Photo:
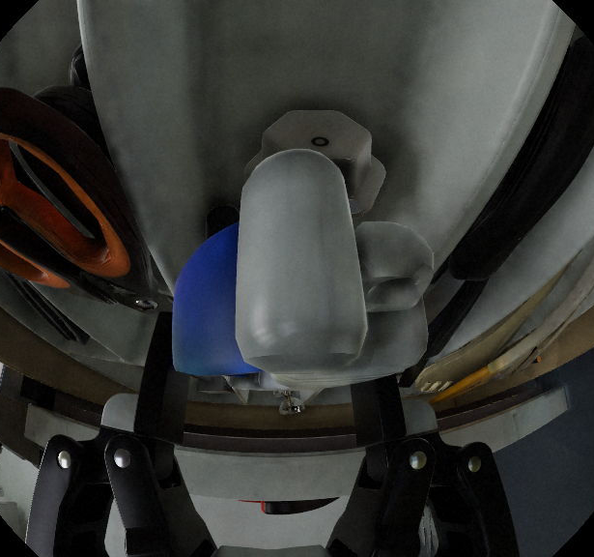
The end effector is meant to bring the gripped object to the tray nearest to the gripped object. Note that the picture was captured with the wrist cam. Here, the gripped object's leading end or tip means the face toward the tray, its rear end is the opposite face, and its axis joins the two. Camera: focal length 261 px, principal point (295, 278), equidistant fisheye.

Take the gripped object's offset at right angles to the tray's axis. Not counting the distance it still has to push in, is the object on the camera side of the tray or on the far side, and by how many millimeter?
On the camera side, 4.9 mm.

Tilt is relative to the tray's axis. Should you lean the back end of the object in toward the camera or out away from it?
toward

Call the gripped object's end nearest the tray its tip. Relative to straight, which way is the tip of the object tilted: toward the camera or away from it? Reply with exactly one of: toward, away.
toward

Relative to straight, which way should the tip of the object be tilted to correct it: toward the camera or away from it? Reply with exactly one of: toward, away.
away

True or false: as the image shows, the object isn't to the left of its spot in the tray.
False
